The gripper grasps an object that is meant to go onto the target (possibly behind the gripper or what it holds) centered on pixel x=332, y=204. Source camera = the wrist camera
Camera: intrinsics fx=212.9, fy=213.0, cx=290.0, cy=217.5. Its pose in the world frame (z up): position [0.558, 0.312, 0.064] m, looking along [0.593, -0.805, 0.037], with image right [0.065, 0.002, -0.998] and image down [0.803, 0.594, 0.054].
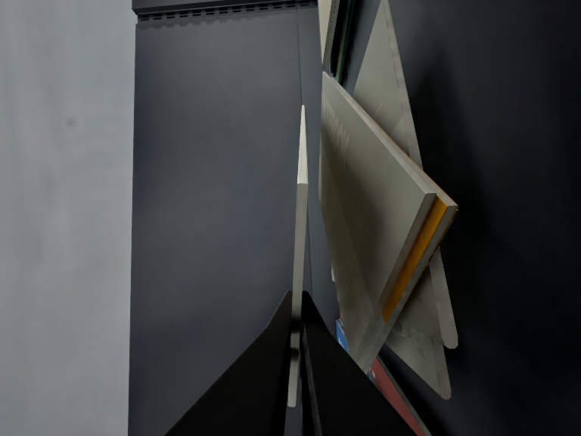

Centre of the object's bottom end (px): (301, 214)
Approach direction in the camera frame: [1.00, -0.05, -0.04]
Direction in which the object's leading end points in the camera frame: [1.00, 0.03, -0.04]
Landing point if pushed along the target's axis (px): (334, 212)
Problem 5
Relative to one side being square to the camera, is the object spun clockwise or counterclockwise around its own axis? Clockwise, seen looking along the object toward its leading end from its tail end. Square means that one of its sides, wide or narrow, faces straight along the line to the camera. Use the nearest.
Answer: Clockwise
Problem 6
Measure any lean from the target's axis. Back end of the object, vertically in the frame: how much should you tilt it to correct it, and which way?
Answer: 5°, down
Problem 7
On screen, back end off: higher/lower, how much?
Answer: Higher, 5°
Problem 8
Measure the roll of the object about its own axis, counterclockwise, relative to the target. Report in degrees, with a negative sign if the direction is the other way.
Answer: 9
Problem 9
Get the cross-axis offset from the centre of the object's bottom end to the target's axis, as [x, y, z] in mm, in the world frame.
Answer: [-0.6, -10.9, 0.0]
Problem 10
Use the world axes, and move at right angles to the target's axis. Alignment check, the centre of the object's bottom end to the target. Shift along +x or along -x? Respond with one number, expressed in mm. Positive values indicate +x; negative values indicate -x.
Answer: -1
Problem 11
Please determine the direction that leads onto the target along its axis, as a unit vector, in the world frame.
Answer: [0.00, 0.00, -1.00]
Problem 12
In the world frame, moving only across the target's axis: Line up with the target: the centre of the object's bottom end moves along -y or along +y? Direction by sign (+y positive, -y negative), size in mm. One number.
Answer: -11
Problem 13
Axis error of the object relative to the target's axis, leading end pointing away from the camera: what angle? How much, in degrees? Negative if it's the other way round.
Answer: 0
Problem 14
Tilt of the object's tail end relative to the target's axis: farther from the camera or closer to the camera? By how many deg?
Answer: 0°
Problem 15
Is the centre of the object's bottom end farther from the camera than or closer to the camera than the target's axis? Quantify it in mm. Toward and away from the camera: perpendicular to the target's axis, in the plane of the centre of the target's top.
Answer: Hard to tell from this view: probably between 19 mm closer and 2 mm farther. A closer look or another angle would help.
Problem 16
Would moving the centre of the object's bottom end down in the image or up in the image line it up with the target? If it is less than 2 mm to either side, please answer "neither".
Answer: Up
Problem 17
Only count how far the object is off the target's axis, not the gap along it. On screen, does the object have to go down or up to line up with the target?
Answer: Up
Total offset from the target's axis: 11 mm
